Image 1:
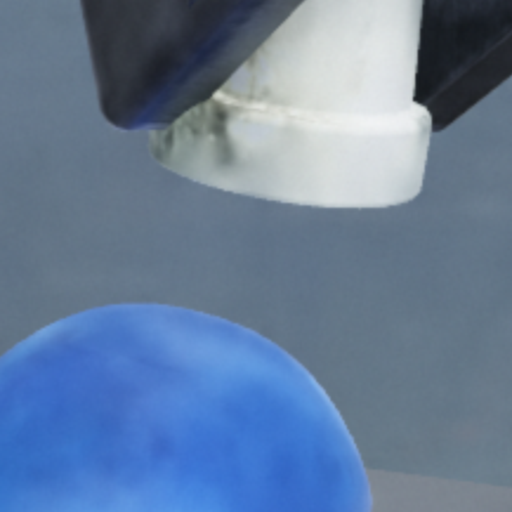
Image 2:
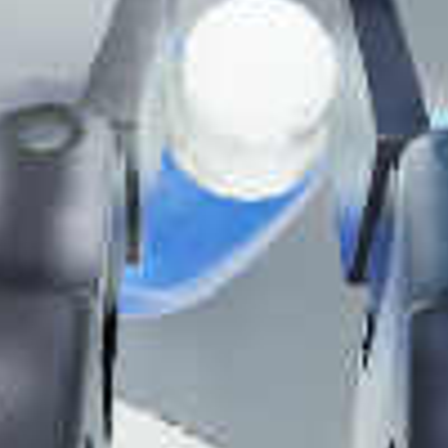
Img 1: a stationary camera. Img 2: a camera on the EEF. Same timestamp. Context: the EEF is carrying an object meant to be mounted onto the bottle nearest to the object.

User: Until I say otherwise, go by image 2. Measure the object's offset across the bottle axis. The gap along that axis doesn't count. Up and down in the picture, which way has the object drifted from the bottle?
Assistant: Up
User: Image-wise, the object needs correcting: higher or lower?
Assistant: Lower
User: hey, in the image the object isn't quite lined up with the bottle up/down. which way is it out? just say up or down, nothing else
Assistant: up
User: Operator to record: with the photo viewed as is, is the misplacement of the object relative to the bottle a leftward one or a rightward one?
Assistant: Rightward
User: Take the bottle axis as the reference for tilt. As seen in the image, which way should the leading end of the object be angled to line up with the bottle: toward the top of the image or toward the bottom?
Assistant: top
